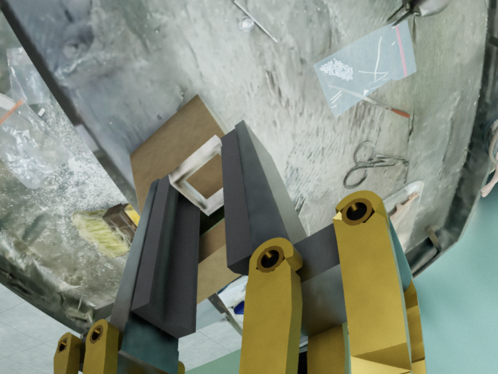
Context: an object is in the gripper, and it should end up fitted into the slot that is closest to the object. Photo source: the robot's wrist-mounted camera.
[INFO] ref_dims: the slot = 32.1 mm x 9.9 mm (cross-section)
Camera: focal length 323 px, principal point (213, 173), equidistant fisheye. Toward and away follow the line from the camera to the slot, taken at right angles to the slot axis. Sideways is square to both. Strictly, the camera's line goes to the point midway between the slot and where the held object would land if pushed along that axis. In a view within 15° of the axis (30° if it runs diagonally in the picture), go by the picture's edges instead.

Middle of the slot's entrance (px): (211, 217)
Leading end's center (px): (230, 194)
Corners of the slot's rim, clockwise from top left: (182, 230), (234, 188), (242, 203), (187, 245)
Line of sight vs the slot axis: 46°
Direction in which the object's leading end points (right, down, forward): [0.60, 0.51, 0.62]
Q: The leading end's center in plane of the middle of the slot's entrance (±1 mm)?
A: Yes
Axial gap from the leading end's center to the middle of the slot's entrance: 0.5 mm
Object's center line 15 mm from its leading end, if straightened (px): (210, 177)
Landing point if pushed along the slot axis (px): (230, 194)
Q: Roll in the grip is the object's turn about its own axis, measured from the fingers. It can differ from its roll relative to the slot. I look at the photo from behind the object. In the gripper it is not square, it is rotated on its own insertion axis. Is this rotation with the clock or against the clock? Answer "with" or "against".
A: against
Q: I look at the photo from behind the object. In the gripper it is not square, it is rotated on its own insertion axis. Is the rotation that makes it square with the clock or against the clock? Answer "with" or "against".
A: with
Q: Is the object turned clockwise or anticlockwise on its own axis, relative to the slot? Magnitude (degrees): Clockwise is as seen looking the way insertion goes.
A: Clockwise, 4°
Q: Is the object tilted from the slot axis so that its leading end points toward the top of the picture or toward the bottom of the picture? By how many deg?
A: Up, 1°
